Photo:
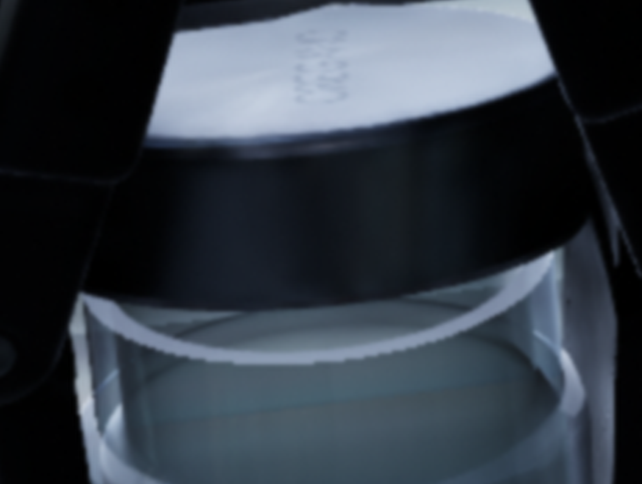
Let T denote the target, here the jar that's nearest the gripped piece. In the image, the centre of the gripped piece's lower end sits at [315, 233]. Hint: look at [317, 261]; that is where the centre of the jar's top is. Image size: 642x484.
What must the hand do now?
Swing the gripped piece's rear end 9° closer to the camera, pivoting on its bottom. Move the gripped piece 3.5 mm farther from the camera. Then guide it straight on.
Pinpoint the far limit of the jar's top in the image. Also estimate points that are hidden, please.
[308, 167]
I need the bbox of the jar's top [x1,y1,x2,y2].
[82, 166, 552, 363]
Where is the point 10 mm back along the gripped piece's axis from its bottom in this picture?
[304, 112]
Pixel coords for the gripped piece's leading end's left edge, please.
[38, 258]
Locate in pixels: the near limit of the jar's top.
[326, 362]
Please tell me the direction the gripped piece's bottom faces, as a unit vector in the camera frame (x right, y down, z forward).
[0.08, 0.96, 0.28]
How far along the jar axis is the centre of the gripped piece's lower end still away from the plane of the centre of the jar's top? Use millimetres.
4.0 mm
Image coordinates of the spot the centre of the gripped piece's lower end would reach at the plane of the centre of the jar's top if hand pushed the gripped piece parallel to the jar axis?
[319, 279]
